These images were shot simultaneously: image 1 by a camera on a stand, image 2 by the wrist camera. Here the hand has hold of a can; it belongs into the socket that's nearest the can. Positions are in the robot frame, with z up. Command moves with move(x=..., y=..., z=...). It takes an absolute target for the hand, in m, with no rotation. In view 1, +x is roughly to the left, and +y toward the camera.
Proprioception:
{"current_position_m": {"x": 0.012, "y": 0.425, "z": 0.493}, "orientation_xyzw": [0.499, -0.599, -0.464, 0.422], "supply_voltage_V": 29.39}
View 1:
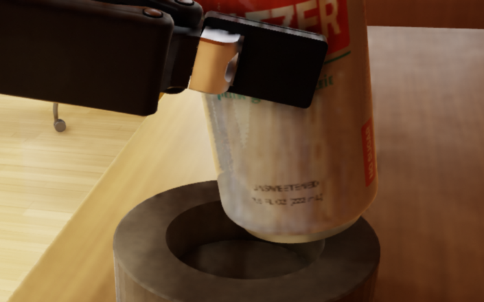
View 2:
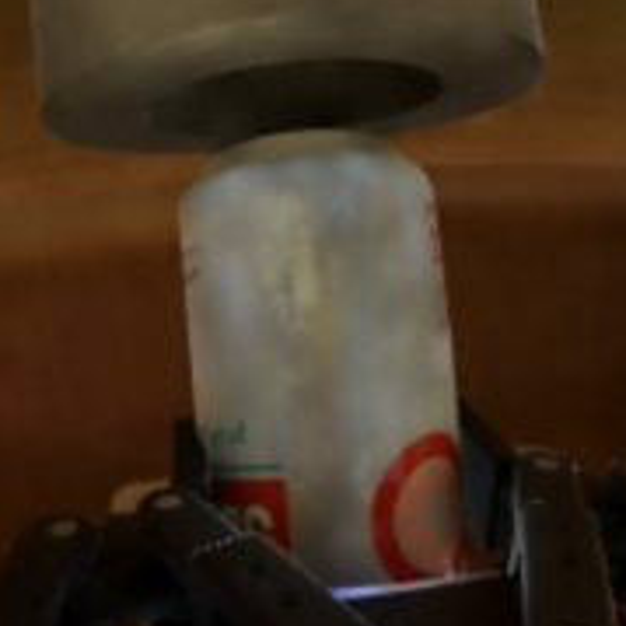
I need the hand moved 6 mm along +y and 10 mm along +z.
move(x=0.012, y=0.431, z=0.503)
